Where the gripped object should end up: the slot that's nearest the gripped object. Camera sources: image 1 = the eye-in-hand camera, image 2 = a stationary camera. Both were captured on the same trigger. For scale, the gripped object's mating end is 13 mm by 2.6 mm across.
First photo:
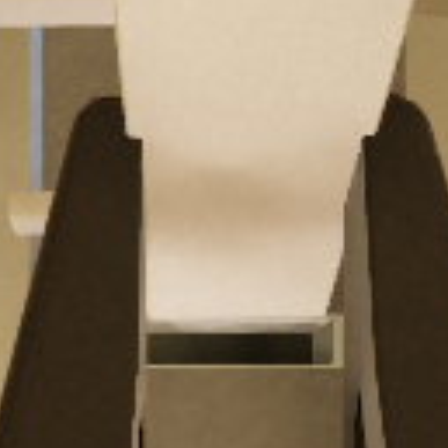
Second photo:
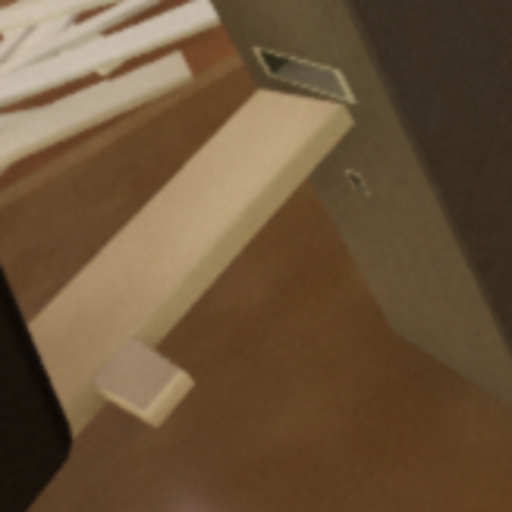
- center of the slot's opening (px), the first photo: (238, 341)
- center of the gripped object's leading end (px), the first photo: (235, 300)
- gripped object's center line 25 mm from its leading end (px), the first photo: (238, 222)
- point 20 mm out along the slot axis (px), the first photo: (273, 312)
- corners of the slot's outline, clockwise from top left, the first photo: (142, 317), (333, 318), (333, 364), (143, 364)
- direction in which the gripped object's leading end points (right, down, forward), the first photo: [0.00, 0.24, 0.97]
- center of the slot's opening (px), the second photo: (300, 73)
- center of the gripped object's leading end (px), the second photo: (305, 103)
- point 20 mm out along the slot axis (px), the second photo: (138, 203)
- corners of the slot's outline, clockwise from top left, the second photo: (257, 49), (334, 71), (348, 100), (271, 75)
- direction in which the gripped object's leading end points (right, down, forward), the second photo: [0.63, -0.66, 0.41]
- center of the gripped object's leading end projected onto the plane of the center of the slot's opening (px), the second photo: (314, 96)
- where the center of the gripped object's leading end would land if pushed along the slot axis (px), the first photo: (233, 302)
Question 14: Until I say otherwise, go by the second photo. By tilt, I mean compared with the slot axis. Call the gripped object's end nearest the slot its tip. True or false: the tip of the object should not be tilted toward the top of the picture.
True
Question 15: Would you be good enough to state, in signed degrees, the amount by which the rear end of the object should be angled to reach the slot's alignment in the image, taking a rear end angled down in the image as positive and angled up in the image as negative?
-7°
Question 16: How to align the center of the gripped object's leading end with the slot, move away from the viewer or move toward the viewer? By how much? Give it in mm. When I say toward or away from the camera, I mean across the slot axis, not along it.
1.1 mm toward
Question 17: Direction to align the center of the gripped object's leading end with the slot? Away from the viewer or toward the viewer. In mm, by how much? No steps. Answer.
1.1 mm toward
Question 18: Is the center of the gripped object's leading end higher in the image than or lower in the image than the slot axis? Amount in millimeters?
2.6 mm lower
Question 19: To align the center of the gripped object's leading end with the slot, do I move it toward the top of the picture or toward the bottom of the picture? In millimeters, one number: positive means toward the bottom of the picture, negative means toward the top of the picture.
-2.6
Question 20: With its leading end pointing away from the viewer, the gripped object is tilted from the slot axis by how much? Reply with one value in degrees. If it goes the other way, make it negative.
3
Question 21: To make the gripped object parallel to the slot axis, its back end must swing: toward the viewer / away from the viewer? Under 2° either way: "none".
away
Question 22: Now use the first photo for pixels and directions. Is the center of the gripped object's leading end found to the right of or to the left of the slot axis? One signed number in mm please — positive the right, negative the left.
-0.3
